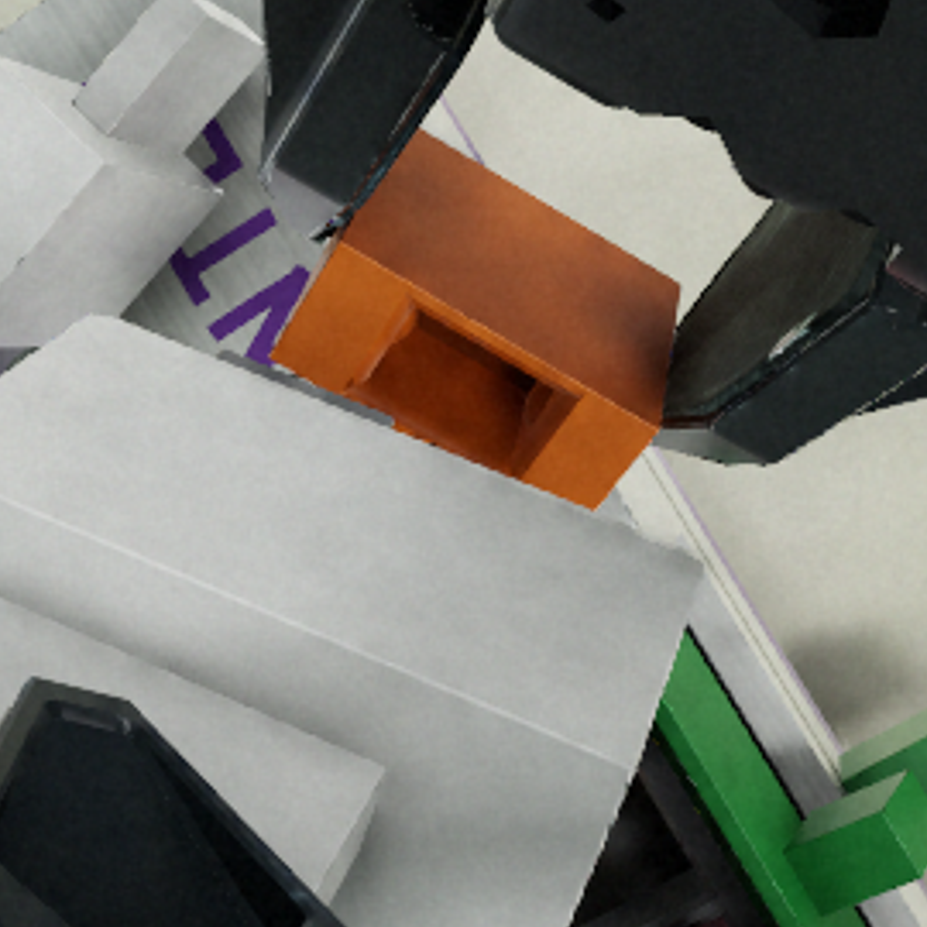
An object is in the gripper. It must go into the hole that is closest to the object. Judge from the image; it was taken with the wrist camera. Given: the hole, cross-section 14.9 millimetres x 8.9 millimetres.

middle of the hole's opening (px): [460, 391]
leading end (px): [307, 414]
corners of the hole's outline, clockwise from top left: [408, 302], [570, 396], [510, 476], [353, 387]
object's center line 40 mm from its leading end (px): [74, 662]
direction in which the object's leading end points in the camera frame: [0.33, -0.37, 0.87]
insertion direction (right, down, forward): [0.23, -0.53, 0.81]
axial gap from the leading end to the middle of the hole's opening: 22.4 mm
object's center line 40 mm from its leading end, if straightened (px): [149, 773]
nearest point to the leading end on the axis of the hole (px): [413, 539]
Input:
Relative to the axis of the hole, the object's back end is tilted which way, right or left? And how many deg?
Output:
left, 9°
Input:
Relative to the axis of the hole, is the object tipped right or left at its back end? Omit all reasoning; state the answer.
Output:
left
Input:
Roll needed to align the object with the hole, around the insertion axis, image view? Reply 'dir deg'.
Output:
cw 14
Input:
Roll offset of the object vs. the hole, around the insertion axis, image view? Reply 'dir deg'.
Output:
ccw 14
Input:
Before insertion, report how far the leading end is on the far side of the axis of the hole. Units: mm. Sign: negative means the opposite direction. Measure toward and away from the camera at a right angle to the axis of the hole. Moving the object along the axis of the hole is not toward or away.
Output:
-7.5
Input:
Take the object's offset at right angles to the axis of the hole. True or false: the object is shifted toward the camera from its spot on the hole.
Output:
True
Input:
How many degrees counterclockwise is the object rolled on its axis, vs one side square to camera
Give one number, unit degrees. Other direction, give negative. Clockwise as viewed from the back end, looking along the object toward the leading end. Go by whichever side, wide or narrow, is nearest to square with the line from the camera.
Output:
24
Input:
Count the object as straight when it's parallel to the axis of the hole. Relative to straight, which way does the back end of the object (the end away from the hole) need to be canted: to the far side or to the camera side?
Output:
Far side
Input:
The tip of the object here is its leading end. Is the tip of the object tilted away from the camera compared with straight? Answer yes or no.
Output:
yes
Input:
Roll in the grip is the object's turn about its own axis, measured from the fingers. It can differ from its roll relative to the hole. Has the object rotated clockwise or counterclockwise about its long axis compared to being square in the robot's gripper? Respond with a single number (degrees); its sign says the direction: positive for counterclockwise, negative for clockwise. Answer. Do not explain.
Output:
13
